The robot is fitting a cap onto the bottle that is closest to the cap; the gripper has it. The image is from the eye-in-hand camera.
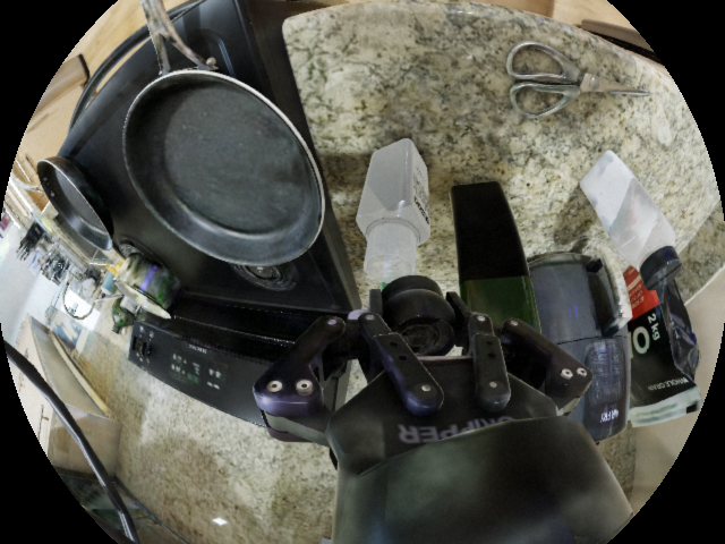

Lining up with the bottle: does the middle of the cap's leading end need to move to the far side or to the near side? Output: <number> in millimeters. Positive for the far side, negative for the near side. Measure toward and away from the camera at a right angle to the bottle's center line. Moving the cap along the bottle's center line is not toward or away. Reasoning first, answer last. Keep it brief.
Leading end at (410, 302), bottle at (389, 269)
Gap along the axis ≈ 29.2 mm
Pushed straight on, it lands at (412, 268)
Its miss has a component of 2.6 px to the near side
Scale that way ≈ 0.74 px/mm
Offset = 2.6 / 0.74 = 3.5 mm
=> +3.5
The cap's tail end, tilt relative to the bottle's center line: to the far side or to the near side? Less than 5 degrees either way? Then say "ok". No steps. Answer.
near side
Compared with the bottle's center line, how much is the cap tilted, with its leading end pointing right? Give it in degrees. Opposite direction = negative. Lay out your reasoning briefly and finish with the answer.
Leading end at (410, 302)
30 mm back along its center line: (416, 332)
If it were straight, that would be at (407, 342)
The difference has a component of 7.4 px right
At about 1.55 px/mm, that's 7.4 / 1.55 = 4.8 mm
Its tail end leans asin(4.8 / 30) = 9° that way, so its leading end points left
=> -9
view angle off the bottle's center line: 55 degrees
